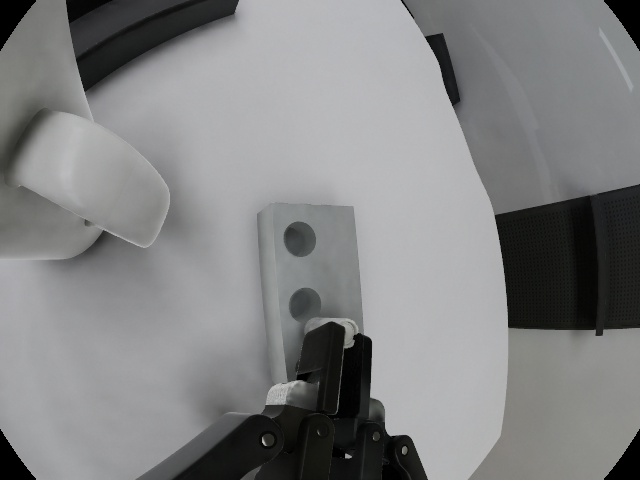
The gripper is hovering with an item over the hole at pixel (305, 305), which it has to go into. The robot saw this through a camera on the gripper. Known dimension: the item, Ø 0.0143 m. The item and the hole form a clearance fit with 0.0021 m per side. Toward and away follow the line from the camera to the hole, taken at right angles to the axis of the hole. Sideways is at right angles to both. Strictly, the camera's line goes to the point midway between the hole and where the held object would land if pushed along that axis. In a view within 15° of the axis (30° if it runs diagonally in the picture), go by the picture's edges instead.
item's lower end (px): (316, 330)
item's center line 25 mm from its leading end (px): (343, 333)
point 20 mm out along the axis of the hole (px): (325, 309)
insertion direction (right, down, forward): [-0.49, 0.12, 0.86]
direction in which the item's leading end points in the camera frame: [-0.49, 0.25, 0.83]
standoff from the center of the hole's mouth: 1 mm
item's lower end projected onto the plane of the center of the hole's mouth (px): (315, 330)
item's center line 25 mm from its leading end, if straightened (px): (343, 340)
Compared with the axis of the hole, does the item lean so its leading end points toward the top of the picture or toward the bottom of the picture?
down
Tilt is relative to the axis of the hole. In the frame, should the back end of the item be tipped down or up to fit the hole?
down
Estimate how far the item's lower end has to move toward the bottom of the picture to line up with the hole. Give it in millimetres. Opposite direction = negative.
-11
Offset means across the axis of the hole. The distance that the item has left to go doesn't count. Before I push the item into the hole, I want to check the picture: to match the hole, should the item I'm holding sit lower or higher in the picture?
higher
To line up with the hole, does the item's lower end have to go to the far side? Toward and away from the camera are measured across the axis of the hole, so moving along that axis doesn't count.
no
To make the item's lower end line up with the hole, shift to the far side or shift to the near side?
near side
